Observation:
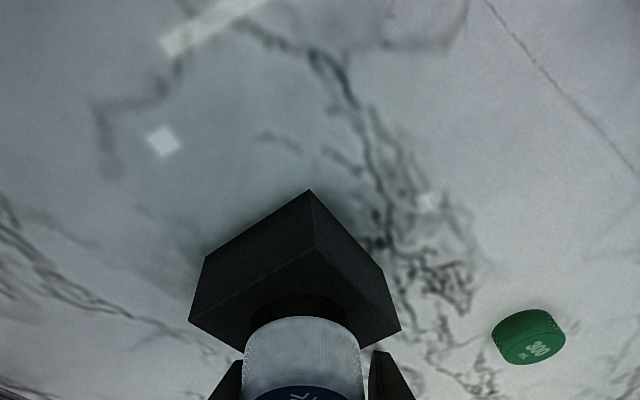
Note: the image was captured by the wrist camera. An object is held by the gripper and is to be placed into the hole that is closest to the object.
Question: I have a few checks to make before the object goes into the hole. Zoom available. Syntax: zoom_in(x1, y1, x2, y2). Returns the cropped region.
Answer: zoom_in(170, 140, 430, 400)
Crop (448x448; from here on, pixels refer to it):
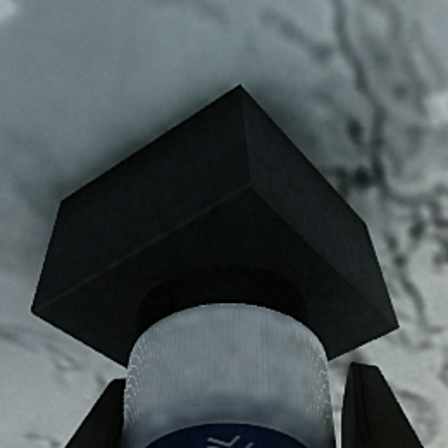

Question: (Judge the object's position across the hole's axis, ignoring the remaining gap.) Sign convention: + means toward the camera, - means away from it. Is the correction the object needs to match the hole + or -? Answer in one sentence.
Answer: The correction is -.

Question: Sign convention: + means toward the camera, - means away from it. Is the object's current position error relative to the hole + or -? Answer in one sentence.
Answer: The error is +.

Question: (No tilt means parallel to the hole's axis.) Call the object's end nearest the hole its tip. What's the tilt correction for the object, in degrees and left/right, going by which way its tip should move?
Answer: 4° left

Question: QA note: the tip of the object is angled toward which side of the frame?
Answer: Right

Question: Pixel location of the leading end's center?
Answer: [228, 368]

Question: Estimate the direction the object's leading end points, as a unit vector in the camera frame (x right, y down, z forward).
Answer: [-0.02, -0.52, 0.86]

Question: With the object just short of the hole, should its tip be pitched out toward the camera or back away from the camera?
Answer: Out toward the camera

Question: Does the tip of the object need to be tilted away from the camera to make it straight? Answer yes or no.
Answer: no

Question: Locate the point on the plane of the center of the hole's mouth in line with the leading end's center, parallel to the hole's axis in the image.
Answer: [225, 292]

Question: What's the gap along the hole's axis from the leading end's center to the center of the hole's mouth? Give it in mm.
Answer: 14 mm

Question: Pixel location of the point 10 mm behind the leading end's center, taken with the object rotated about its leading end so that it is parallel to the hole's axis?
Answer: [231, 436]

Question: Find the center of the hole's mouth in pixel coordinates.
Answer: [223, 322]

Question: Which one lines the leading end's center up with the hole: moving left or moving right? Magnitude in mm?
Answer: Left, 1 mm

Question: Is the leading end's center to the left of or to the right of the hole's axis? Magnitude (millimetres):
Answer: Right, 1 mm
